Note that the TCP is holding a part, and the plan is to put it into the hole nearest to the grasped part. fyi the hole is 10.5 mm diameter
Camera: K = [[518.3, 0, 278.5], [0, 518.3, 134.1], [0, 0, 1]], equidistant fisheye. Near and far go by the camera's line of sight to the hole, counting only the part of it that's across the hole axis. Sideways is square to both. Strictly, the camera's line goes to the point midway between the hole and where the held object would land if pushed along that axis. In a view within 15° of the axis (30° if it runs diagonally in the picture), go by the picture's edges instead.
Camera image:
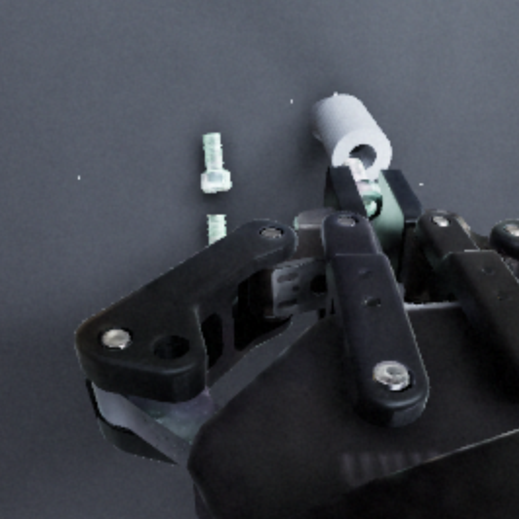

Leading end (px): (351, 166)
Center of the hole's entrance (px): (362, 157)
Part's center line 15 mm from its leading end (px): (360, 191)
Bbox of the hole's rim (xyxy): [347, 143, 376, 170]
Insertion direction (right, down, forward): [-0.10, -0.40, 0.91]
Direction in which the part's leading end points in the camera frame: [-0.08, -0.49, 0.87]
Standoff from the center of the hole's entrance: 0.33 cm
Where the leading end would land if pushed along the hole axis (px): (349, 162)

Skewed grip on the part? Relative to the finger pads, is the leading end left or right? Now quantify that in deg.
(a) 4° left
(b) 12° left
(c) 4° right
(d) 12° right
a

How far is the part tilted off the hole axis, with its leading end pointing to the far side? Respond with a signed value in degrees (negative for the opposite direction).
-4

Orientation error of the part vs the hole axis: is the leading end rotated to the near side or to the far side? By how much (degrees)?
Near side, 4°

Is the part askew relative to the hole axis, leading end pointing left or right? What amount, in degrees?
Right, 4°
